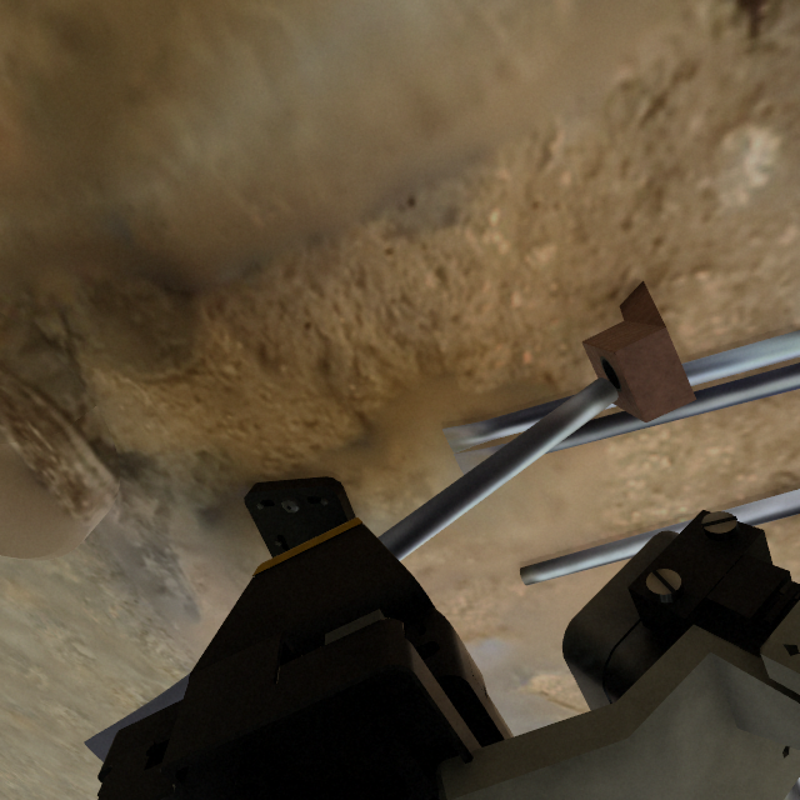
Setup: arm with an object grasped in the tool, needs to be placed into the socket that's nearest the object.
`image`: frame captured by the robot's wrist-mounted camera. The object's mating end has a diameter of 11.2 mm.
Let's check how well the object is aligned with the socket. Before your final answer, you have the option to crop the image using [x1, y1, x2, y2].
[540, 310, 670, 440]
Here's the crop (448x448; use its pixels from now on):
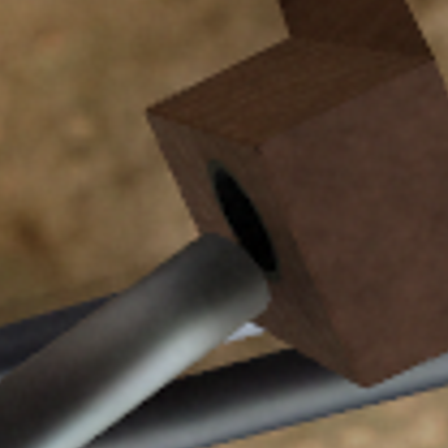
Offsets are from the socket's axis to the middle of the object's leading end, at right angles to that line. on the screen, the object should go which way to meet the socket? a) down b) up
b
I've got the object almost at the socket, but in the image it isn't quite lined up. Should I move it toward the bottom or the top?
top
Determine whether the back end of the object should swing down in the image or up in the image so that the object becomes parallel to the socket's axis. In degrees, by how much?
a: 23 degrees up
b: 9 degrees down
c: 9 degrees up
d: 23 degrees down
c
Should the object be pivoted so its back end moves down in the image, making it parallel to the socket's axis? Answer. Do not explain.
No
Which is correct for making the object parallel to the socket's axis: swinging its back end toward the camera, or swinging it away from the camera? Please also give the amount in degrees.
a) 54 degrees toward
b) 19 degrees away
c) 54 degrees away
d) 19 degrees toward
b
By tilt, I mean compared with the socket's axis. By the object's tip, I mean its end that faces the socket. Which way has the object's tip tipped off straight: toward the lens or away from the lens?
Away from the lens, by 19°.
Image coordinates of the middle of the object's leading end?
[230, 273]
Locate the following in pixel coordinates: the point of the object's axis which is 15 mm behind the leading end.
[135, 343]
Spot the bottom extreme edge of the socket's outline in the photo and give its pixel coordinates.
[272, 273]
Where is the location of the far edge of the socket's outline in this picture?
[231, 227]
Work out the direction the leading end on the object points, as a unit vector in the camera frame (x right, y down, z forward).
[0.81, -0.54, 0.22]
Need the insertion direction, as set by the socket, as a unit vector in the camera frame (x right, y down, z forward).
[0.89, -0.44, -0.13]
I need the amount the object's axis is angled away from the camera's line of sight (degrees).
59
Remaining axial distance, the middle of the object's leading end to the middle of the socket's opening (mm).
4.2 mm
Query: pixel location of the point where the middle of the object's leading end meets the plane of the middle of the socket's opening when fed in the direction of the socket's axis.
[264, 257]
